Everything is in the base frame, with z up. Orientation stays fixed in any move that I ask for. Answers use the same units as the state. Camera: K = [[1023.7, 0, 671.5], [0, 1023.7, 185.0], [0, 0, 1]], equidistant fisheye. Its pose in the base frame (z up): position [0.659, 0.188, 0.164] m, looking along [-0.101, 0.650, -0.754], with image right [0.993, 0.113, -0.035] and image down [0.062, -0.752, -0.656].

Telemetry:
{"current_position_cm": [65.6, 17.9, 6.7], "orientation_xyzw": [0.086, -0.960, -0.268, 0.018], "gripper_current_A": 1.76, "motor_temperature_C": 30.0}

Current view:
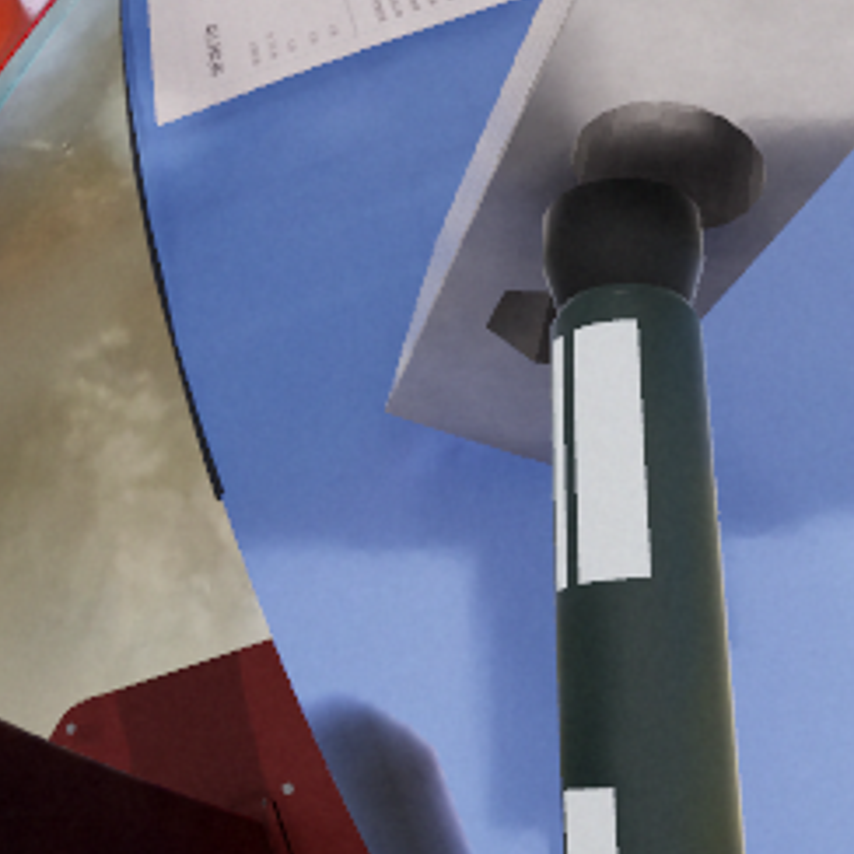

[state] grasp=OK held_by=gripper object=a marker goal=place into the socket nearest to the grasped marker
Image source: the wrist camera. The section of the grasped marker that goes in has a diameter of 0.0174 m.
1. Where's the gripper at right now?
[65.6, 17.9, 6.7]

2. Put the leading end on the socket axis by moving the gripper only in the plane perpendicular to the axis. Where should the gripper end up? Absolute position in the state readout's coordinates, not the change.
[66.1, 17.9, 7.2]
